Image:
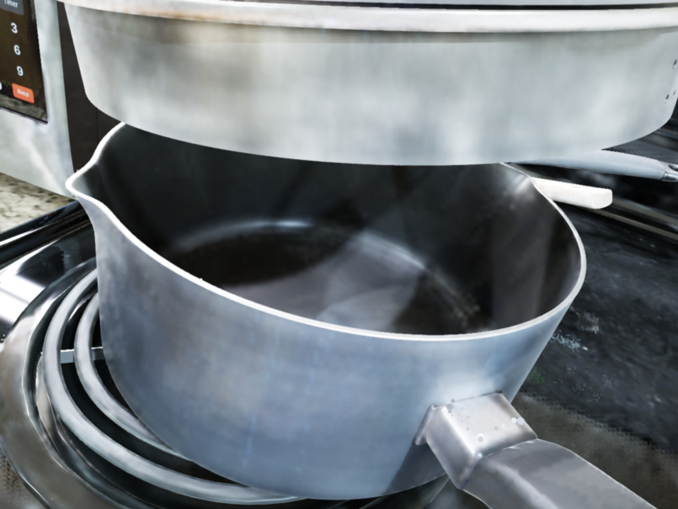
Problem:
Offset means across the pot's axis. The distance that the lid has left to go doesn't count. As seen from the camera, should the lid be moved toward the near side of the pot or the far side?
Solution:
far

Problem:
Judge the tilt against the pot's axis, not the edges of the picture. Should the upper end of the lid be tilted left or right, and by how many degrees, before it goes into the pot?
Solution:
Right, 10.4 degrees

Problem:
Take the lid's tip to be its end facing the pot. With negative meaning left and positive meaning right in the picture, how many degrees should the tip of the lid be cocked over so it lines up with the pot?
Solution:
-10.4°

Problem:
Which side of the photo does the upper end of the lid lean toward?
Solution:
The left.
